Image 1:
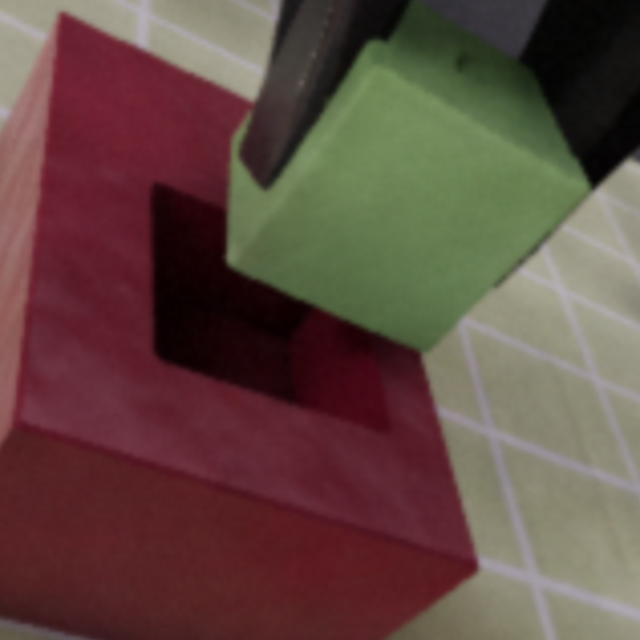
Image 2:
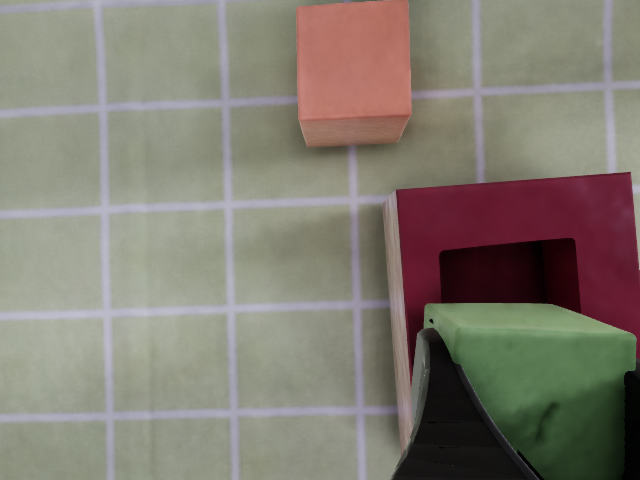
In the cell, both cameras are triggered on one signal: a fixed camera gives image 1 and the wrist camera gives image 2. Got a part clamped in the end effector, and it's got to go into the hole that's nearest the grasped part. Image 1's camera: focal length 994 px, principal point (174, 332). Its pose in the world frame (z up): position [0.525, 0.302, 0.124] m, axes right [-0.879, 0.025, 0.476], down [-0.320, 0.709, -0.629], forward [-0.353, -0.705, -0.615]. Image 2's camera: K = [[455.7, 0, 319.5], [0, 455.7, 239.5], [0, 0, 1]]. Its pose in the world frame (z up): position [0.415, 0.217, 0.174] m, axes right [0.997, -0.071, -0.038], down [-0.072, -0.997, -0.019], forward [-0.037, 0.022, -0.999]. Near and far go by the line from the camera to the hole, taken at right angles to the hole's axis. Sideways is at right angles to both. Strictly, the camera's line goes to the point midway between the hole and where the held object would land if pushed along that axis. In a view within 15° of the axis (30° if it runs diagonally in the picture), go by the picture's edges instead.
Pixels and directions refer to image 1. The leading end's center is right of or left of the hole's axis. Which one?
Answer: Right

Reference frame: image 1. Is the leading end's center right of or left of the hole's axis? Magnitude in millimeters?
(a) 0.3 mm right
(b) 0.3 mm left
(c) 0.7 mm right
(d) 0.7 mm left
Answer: c

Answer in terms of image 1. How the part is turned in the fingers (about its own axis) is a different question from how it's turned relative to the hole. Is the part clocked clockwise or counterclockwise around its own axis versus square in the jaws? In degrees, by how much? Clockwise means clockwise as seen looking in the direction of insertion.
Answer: 1 degree clockwise

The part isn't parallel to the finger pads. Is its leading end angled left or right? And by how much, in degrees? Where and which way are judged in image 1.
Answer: 0 degrees

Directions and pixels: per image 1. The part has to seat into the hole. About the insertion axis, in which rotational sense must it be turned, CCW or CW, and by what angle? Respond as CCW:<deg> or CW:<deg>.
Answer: CCW:6

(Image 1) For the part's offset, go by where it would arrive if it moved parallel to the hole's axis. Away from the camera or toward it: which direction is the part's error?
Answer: Away from the camera.

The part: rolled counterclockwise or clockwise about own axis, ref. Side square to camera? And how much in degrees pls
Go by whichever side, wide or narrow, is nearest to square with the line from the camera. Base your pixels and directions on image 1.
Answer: 25 degrees counterclockwise

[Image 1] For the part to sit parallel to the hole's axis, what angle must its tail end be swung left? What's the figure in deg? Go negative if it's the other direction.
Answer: 0

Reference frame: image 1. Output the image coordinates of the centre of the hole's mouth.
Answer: (268, 304)

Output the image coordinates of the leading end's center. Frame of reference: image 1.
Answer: (325, 242)

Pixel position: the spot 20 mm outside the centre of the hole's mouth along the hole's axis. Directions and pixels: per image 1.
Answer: (348, 208)

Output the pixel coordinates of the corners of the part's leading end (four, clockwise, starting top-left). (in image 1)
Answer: (231, 133), (405, 224), (431, 362), (225, 264)

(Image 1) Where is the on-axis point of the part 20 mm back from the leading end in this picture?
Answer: (404, 147)

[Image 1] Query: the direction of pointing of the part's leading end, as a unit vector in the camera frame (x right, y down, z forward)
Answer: [-0.48, 0.63, 0.61]

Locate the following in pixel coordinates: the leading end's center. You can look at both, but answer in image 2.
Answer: (487, 366)

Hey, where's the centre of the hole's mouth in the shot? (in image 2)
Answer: (510, 309)

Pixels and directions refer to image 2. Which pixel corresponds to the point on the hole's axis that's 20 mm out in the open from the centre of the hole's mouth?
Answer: (542, 321)

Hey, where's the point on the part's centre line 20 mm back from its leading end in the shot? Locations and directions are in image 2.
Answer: (516, 389)

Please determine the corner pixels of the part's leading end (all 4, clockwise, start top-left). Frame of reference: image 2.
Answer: (423, 299), (555, 304), (552, 434), (419, 428)

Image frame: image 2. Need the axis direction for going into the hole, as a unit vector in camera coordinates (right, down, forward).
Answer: [0.04, 0.02, 1.00]

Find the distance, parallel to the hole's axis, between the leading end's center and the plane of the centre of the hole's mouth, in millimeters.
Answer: 4.8 mm

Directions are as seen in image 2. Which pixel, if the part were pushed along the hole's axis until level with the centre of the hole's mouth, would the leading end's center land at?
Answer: (481, 361)

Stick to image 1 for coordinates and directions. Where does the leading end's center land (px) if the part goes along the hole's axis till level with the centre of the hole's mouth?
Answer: (308, 262)
